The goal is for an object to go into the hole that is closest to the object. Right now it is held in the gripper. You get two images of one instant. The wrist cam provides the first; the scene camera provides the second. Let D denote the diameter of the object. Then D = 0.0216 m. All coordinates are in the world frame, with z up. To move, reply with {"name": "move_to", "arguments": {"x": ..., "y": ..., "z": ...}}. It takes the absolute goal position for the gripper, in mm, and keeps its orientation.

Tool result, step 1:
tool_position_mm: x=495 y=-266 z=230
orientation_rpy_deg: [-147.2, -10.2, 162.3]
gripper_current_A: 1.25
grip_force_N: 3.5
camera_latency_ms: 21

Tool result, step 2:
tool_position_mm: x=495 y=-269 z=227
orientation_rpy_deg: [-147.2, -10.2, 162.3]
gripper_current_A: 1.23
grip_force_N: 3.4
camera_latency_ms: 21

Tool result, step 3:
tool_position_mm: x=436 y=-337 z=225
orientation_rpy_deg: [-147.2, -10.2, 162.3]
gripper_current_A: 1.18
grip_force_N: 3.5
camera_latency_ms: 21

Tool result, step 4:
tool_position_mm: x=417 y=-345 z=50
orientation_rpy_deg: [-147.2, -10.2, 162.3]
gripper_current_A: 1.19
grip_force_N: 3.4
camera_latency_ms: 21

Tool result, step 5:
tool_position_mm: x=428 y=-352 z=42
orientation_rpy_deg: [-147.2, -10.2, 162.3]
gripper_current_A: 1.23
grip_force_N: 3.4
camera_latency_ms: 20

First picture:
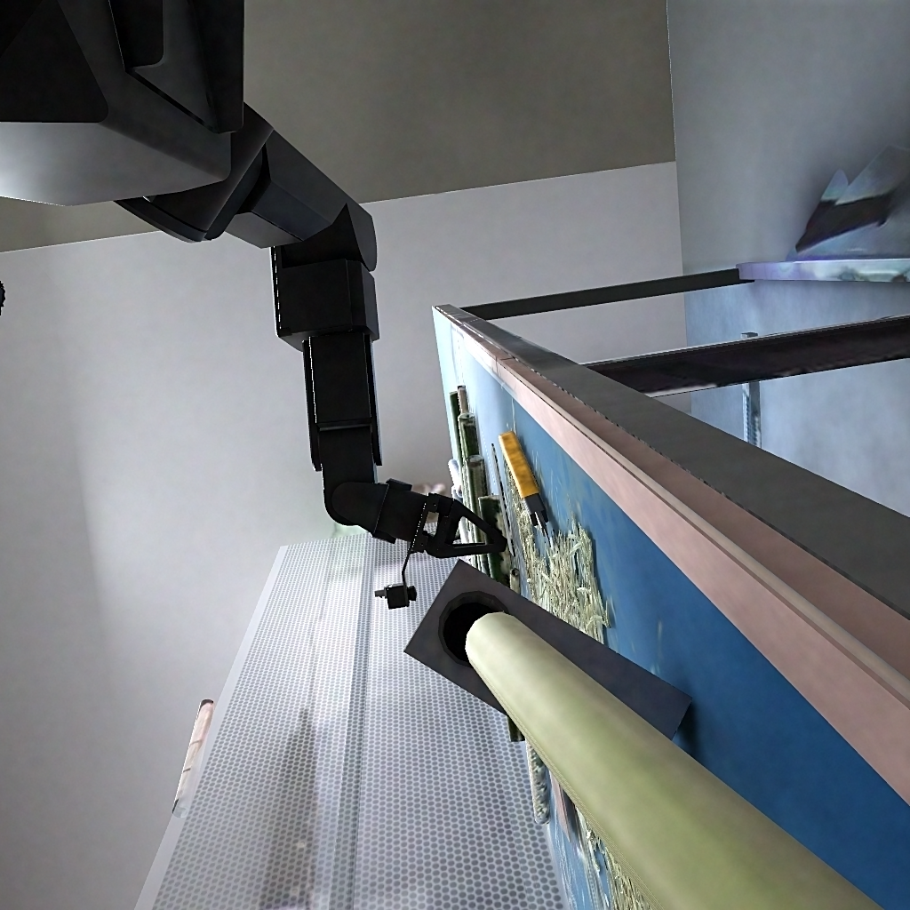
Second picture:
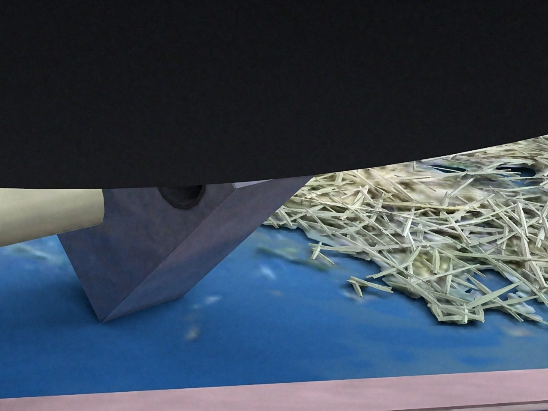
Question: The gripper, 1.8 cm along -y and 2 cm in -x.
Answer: {"name": "move_to", "arguments": {"x": 408, "y": -370, "z": 42}}
